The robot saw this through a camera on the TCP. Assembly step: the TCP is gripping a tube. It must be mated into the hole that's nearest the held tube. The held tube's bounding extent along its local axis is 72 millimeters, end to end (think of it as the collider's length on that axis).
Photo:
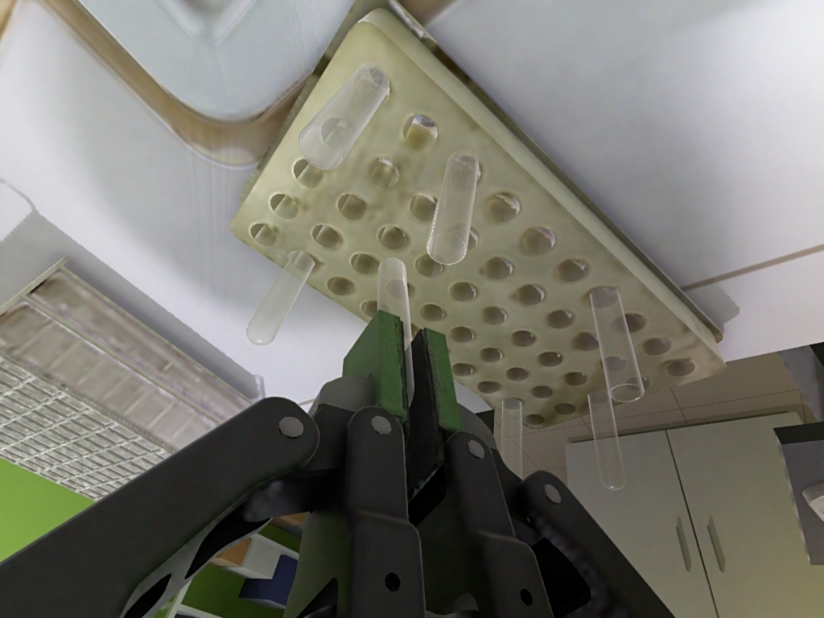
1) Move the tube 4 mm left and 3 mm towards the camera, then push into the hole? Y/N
No. Swing the tube's tail end 10° left and 12° away from the camera, pivoting on its leading end. Then make that move, and slide it straight in.
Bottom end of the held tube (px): (391, 269)
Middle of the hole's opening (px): (391, 237)
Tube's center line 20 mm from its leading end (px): (392, 297)
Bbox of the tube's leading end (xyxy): [378, 257, 405, 280]
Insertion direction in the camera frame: [0.18, -0.70, 0.69]
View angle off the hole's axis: 37°
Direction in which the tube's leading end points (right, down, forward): [-0.06, -0.60, 0.80]
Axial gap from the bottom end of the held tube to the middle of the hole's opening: 16 mm
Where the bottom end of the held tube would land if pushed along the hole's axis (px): (399, 246)
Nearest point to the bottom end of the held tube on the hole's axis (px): (383, 260)
